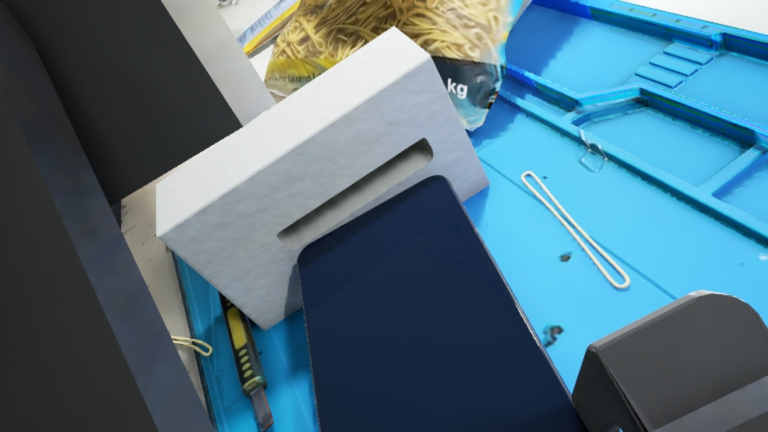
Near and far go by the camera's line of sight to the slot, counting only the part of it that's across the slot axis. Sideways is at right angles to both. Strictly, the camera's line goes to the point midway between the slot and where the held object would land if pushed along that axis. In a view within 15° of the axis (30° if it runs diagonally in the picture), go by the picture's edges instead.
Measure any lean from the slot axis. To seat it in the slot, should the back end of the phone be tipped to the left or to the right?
right
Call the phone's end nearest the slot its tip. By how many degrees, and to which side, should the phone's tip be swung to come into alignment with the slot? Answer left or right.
7 degrees, left
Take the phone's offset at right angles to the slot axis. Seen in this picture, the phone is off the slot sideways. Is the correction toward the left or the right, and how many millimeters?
Toward the left, 0.9 mm
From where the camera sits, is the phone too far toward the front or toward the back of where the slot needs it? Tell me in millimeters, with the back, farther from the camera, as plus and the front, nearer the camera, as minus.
+6.0 mm
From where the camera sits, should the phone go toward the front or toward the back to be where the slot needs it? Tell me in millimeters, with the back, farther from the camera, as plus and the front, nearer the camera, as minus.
-6.0 mm
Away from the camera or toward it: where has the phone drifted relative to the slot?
Away from it
